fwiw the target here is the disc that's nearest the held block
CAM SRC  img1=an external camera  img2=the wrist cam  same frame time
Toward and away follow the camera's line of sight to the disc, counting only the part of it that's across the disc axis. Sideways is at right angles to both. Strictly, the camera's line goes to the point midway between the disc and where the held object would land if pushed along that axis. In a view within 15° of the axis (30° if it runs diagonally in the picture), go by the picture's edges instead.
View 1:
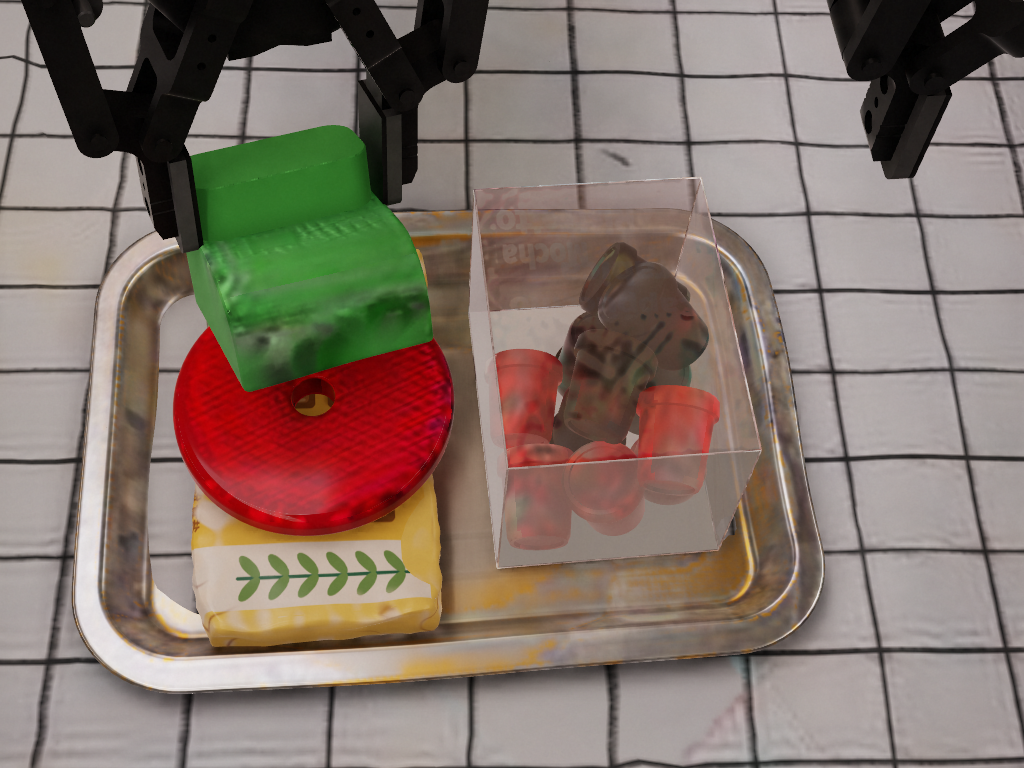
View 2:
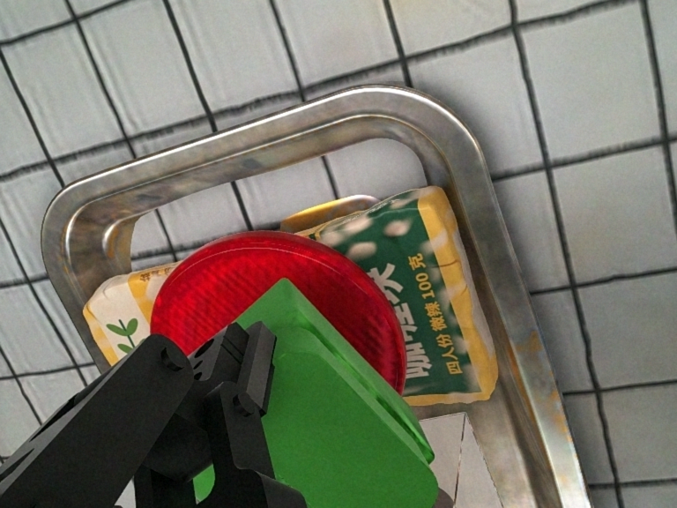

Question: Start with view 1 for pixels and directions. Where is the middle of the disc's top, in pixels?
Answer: (311, 396)
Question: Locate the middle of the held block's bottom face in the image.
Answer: (312, 322)
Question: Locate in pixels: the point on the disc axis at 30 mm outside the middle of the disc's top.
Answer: (305, 351)
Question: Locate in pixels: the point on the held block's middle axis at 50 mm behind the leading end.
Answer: (292, 187)
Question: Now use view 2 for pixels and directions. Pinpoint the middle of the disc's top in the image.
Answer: (268, 362)
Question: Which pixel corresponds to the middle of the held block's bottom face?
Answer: (278, 406)
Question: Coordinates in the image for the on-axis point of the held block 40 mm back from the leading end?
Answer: (291, 469)
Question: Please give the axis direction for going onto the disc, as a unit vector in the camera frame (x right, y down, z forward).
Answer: [0.23, -0.41, 0.88]
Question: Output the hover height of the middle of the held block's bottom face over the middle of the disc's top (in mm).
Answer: 27.6 mm
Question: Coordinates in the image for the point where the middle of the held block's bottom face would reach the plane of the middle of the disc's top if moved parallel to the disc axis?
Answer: (302, 361)
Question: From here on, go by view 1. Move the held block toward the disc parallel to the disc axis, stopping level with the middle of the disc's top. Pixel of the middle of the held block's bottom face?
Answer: (318, 364)
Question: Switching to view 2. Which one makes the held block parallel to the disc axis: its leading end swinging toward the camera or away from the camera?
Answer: Toward
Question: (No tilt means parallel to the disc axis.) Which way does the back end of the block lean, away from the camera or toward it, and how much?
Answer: Toward the camera, 21.9 degrees.
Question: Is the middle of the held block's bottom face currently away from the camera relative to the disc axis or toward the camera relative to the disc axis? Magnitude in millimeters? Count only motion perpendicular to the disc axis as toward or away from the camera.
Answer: Toward, 8.0 mm
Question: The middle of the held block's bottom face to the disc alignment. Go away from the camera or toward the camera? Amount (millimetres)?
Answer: Away, 8.0 mm
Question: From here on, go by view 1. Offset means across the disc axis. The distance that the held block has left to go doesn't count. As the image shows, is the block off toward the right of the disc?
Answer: Yes
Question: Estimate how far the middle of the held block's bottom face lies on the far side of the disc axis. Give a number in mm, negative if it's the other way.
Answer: 12.8
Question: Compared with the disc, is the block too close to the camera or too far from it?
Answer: Too far
